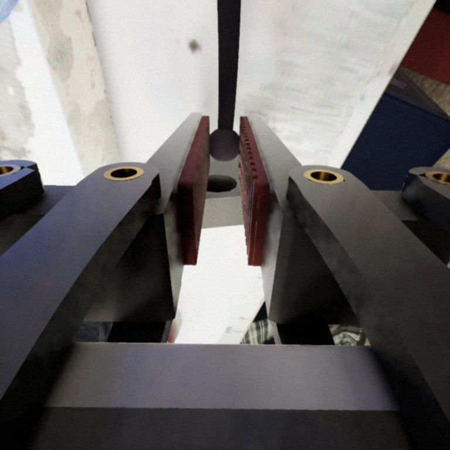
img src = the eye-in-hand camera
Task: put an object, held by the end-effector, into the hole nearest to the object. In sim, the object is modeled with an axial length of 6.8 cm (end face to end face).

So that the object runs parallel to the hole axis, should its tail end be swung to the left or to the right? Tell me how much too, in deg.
0°
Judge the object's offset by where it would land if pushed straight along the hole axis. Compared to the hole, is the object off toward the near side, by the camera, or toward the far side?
Toward the near side, 3.2 mm.
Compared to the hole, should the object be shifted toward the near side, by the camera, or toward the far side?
Toward the far side, 3.2 mm.
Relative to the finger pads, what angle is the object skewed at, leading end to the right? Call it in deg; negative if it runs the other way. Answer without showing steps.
0
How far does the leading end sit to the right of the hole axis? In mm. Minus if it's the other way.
3.3
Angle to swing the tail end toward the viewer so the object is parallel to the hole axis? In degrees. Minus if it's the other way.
5
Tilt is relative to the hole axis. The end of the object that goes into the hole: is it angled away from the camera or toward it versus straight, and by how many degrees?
Toward the camera, 5°
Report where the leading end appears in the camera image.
[224, 161]
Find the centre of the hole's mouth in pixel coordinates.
[216, 183]
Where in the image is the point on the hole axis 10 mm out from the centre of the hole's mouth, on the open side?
[216, 164]
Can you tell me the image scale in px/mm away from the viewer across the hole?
1.2
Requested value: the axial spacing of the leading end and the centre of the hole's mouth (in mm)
13.4 mm
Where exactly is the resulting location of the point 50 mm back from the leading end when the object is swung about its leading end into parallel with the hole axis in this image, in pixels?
[224, 20]
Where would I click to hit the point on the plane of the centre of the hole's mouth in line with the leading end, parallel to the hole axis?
[224, 187]
